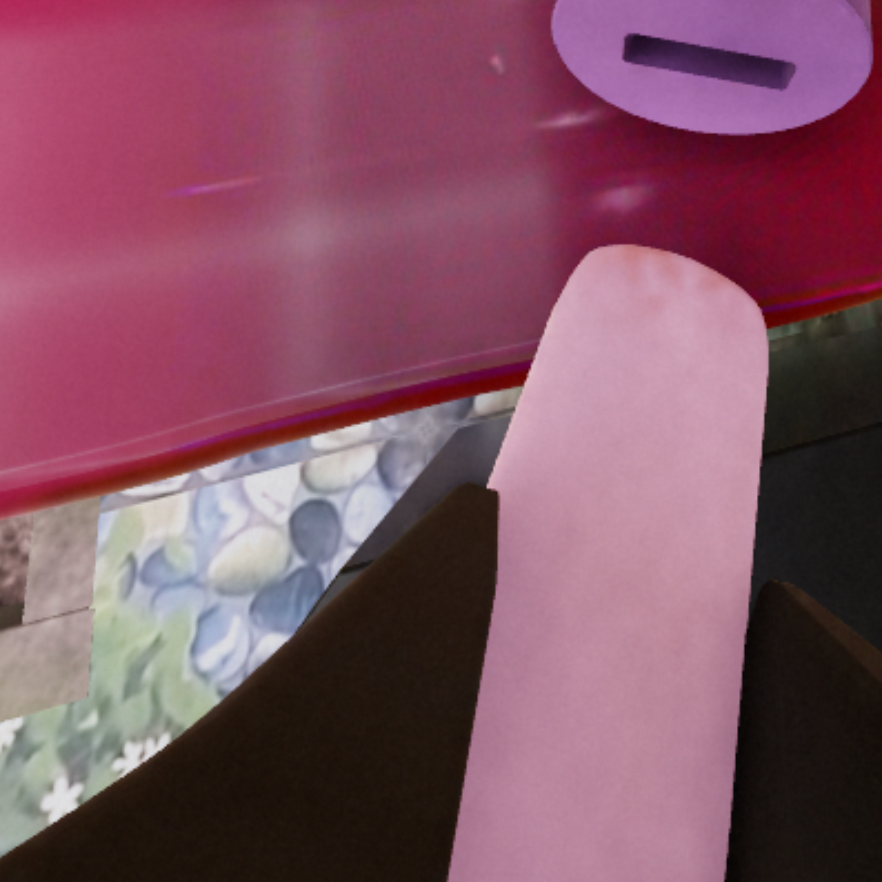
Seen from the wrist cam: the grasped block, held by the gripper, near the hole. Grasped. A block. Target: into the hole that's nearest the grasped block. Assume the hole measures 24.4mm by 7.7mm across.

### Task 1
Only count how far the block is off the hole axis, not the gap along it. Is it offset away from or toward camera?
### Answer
Away

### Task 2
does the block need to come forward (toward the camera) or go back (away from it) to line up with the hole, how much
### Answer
forward, 3 mm

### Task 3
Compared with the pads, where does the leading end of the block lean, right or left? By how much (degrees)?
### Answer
left, 0.2°

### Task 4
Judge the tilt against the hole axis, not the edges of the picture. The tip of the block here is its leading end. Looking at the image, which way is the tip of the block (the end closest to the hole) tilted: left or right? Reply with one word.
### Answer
right

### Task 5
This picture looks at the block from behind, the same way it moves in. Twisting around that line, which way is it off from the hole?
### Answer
Clockwise.

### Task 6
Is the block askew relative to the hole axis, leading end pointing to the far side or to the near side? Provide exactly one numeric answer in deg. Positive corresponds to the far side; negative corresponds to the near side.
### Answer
13.9

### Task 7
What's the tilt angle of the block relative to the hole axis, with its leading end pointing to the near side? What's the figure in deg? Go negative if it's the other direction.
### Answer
-13.9

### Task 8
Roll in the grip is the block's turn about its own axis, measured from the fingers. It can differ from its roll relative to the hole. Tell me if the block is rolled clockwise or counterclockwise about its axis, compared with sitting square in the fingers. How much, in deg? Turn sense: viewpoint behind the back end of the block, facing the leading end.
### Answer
counterclockwise, 1.1°

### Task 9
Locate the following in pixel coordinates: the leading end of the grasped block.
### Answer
[676, 264]

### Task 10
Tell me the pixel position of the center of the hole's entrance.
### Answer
[708, 62]

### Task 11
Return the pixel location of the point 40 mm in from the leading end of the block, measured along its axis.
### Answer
[554, 819]

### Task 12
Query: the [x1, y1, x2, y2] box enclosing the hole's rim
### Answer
[622, 31, 799, 91]

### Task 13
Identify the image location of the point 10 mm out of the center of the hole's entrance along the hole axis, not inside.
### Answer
[699, 125]

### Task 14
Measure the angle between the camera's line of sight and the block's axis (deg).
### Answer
62.1°

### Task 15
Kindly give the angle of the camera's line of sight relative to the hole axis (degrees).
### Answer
57.1°

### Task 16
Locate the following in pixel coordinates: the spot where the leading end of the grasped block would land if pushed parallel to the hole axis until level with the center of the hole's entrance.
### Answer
[703, 72]

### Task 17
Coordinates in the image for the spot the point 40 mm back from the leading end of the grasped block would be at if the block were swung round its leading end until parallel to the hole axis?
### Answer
[603, 789]
